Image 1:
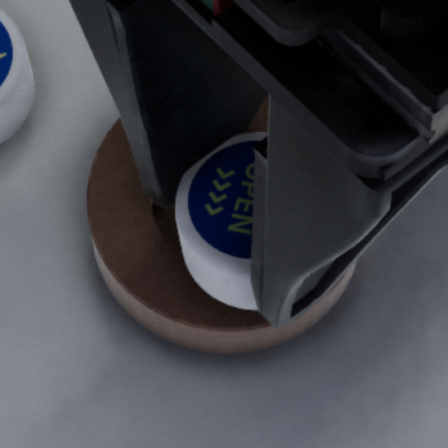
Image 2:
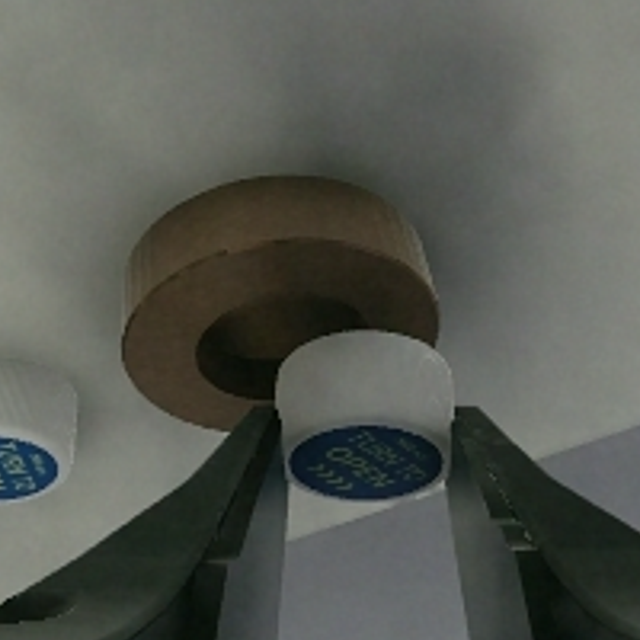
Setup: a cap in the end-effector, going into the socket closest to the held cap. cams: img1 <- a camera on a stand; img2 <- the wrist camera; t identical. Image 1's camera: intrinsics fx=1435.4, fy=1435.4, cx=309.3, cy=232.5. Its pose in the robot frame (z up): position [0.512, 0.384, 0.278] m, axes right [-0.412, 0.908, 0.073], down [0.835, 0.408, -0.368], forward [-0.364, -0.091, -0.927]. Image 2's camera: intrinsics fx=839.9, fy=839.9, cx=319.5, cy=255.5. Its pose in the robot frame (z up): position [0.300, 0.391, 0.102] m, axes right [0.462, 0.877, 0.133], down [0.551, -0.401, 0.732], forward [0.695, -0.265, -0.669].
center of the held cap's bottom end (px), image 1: (260, 239)
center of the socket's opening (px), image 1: (228, 195)
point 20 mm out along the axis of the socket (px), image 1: (231, 153)
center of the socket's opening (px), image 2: (284, 351)
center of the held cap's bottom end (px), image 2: (364, 382)
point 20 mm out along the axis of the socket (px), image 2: (297, 452)
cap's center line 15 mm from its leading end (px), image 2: (365, 460)
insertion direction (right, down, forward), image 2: [-0.13, -0.73, 0.67]
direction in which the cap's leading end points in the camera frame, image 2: [0.02, -0.74, 0.67]
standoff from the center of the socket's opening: 6.7 mm
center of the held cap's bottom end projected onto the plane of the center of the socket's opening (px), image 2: (357, 351)
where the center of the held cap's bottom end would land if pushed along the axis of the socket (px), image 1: (259, 251)

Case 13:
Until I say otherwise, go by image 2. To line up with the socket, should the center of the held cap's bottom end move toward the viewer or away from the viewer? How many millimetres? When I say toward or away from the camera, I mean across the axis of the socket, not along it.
toward, 3.6 mm

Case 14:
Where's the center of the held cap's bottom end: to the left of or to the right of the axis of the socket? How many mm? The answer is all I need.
right, 12.8 mm

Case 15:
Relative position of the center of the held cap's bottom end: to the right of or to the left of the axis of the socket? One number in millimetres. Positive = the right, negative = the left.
12.8

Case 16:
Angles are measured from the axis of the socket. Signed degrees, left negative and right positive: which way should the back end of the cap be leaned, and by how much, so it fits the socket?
+9°

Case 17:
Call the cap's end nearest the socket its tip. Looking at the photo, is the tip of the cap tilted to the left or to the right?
To the right.

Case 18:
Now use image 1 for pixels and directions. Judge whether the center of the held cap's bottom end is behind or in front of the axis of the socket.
in front

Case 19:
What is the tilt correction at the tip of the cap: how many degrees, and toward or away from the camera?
6° away from the camera

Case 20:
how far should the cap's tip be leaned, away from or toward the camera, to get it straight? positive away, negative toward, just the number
+6°
